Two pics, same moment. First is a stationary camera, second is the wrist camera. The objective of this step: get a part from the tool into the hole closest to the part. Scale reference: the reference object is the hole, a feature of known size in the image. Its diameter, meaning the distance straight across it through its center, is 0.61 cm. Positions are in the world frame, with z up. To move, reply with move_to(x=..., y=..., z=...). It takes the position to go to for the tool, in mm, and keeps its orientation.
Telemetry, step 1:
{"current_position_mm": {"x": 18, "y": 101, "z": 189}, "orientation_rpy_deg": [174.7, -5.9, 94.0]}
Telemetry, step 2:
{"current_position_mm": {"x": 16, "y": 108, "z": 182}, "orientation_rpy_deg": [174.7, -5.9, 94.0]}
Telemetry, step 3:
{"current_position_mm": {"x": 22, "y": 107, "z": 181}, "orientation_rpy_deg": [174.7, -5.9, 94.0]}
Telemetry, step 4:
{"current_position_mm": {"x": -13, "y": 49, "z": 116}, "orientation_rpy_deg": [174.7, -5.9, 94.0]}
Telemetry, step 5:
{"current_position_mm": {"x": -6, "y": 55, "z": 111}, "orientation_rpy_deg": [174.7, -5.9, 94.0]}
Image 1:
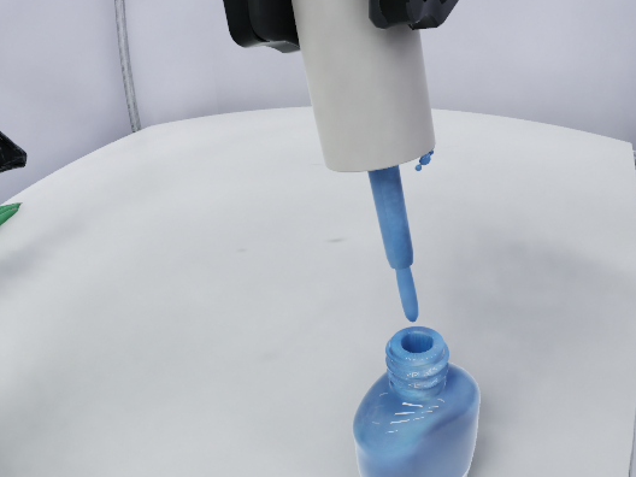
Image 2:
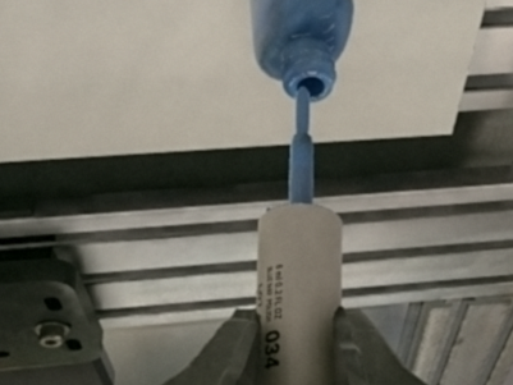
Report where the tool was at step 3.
{"x": 22, "y": 107, "z": 181}
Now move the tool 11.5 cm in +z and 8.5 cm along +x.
move_to(x=79, y=55, z=226)
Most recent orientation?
[174.7, -5.9, 94.0]
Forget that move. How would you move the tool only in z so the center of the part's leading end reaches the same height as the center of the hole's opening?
move_to(x=-6, y=55, z=108)
